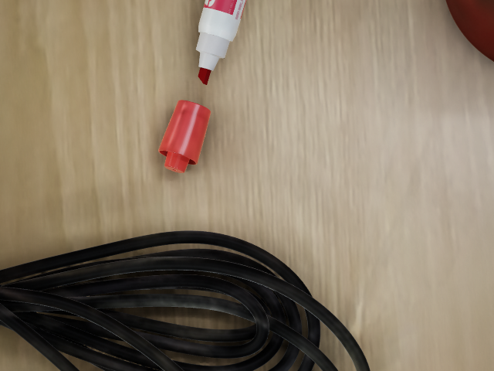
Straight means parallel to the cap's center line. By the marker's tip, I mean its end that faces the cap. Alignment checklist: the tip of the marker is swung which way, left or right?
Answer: right
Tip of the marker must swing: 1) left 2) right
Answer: 1
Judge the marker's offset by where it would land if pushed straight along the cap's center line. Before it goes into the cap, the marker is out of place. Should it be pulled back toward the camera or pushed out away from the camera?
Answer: Pushed out
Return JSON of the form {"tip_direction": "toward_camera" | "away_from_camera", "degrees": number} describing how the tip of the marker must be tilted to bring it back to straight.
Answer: {"tip_direction": "toward_camera", "degrees": 10}
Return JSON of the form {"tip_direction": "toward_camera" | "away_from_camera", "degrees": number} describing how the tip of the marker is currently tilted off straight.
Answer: {"tip_direction": "away_from_camera", "degrees": 10}
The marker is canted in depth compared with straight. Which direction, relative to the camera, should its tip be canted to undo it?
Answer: Toward the camera
